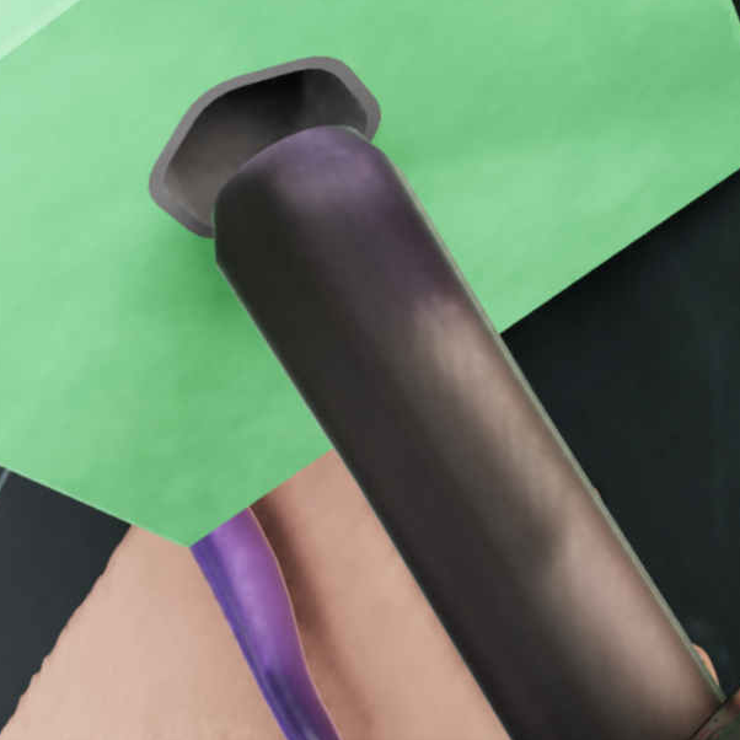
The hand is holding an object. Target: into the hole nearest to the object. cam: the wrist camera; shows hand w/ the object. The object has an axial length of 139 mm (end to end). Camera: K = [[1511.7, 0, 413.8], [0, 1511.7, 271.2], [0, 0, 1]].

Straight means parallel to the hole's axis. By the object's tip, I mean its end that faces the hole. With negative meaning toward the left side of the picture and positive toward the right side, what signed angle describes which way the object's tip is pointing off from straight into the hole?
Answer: -2°
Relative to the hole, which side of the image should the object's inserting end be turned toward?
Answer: Right
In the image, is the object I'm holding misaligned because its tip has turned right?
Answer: No
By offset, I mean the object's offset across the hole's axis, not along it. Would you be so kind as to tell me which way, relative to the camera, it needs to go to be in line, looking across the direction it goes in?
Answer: Away from the camera
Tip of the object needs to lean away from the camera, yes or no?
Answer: Yes
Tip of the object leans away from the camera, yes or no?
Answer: No
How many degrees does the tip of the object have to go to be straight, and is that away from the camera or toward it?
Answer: 9°, away from the camera
